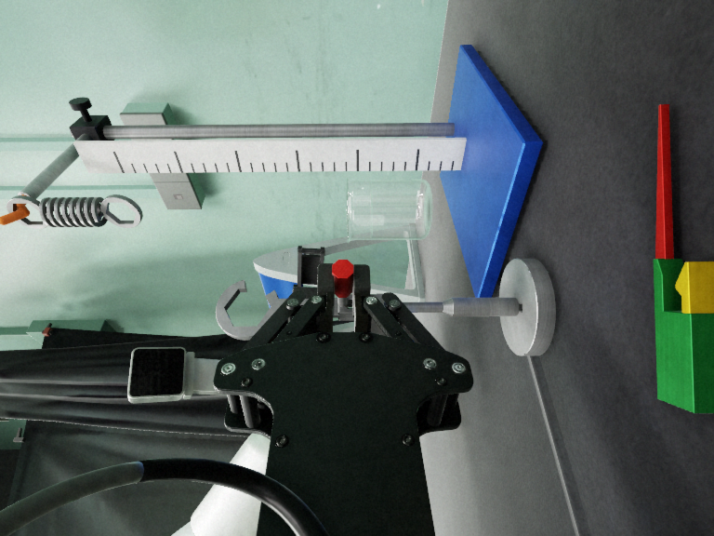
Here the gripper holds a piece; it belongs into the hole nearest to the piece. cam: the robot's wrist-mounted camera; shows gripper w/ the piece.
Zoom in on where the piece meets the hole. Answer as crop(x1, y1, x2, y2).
crop(290, 270, 390, 370)
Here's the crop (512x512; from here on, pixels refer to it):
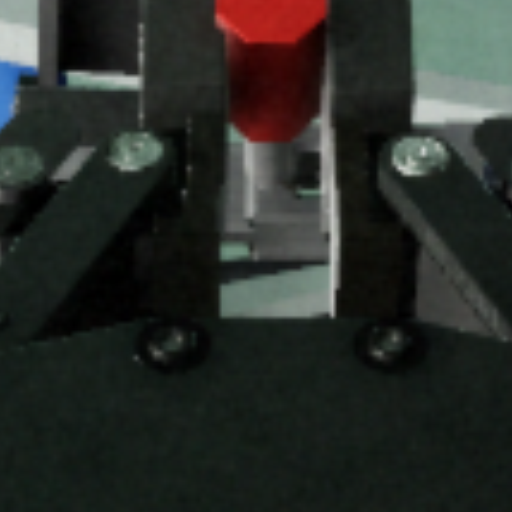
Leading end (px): [268, 180]
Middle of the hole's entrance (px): [310, 170]
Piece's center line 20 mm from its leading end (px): [270, 104]
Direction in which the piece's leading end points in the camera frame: [-0.04, 0.47, 0.88]
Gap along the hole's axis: 1.4 mm
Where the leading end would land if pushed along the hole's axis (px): [268, 185]
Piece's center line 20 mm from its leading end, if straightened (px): [267, 104]
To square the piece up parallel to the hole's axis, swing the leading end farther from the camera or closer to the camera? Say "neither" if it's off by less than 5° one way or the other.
neither
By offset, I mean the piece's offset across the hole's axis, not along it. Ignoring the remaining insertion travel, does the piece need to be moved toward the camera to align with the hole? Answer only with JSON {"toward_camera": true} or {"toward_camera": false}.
{"toward_camera": false}
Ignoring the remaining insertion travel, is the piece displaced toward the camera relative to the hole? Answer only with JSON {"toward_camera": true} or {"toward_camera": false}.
{"toward_camera": true}
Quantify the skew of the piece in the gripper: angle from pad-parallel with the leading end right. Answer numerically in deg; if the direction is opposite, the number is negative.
0
